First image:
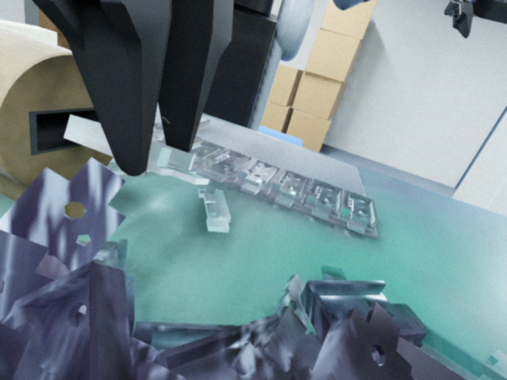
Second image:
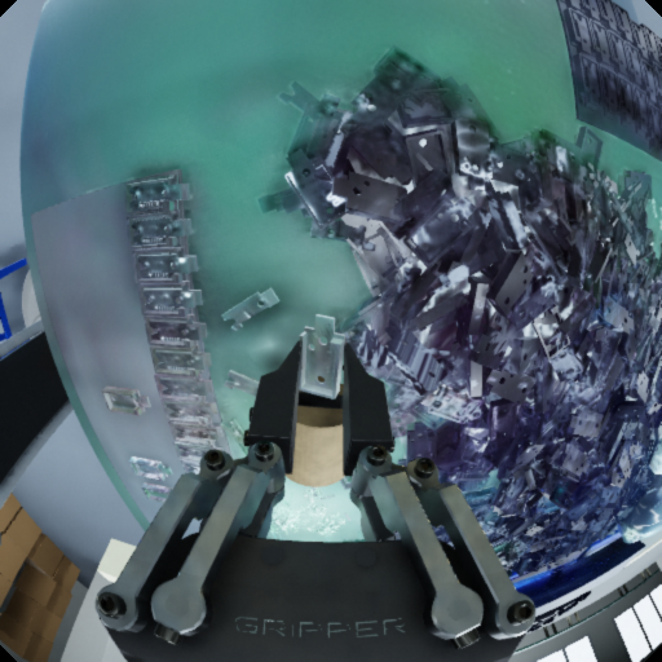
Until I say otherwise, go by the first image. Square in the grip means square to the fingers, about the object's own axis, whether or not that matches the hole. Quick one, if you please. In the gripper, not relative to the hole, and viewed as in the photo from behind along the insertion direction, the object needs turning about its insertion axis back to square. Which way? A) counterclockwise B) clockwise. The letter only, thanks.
A

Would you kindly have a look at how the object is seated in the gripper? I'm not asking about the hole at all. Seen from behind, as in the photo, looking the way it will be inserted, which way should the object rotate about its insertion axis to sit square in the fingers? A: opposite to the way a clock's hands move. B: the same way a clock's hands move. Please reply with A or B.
A

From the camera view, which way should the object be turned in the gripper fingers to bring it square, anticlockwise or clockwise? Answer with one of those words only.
anticlockwise

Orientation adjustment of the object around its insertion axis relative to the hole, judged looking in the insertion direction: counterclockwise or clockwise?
counterclockwise

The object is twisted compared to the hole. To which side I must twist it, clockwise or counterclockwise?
Counterclockwise

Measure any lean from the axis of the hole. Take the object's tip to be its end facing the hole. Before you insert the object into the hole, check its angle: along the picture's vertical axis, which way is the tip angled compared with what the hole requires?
Down

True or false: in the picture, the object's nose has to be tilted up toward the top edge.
True

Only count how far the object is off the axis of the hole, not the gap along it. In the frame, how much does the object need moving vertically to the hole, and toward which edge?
1.0 mm, toward the bottom edge
